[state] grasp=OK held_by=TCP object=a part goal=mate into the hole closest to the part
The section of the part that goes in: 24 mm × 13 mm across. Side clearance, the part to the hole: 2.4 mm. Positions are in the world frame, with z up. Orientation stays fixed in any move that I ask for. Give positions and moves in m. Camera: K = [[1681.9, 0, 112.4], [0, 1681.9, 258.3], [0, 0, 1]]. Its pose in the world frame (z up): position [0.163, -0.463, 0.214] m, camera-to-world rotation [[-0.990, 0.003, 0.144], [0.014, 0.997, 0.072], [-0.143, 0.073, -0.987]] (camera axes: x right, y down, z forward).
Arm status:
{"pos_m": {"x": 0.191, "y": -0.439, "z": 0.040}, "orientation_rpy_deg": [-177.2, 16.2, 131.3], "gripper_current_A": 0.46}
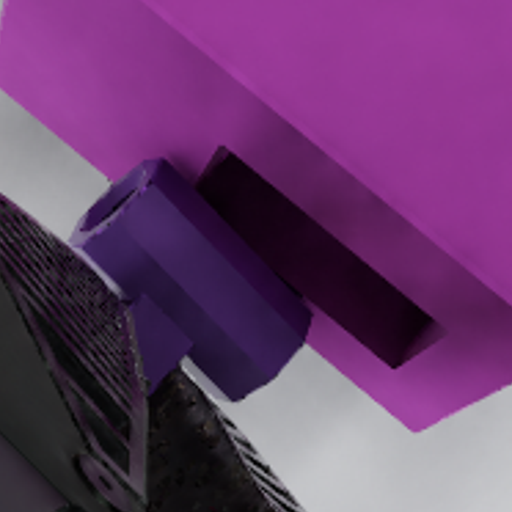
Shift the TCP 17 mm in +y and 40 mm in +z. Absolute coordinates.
{"x": 0.191, "y": -0.422, "z": 0.080}

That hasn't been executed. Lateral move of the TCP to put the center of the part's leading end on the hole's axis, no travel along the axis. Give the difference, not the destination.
{"x": -0.008, "y": 0.003, "z": 0.007}
